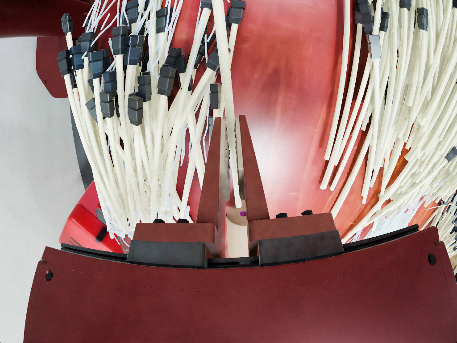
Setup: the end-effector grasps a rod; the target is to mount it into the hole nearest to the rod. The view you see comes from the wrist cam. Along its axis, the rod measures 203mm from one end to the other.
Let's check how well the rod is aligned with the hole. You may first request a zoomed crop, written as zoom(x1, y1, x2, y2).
zoom(190, 150, 290, 250)
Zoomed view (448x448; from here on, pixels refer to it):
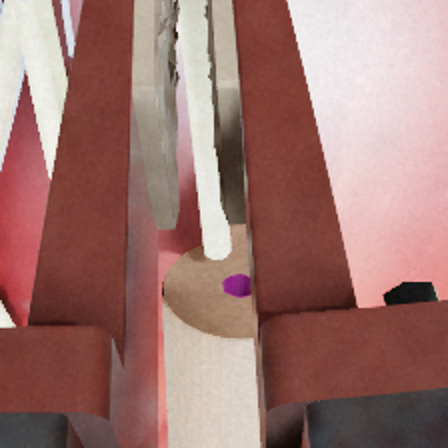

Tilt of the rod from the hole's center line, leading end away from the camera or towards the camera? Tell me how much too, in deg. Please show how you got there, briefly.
If it were straight, the rod would be seen about 51° from end-on
It's seen about 37° from end-on
Its back end leans 51 - 37 = 14° towards the camera, so its leading end points away from the camera
Answer: Away, 14°

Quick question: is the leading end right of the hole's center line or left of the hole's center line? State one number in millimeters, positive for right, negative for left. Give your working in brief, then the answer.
Leading end at [217, 249], hole at [240, 285]
Gap along the axis ≈ 8.6 mm
Pushed straight in, it lands at [217, 284]
Its miss has a component of 23.1 px left
Scale that way ≈ 5.33 px/mm
Offset = 23.1 / 5.33 = 4.3 mm
Answer: -4.3

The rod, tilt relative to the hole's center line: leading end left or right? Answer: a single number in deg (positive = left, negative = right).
-3

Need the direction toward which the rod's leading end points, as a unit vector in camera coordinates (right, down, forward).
[0.09, 0.73, 0.68]

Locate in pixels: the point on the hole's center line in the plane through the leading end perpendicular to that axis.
[241, 249]
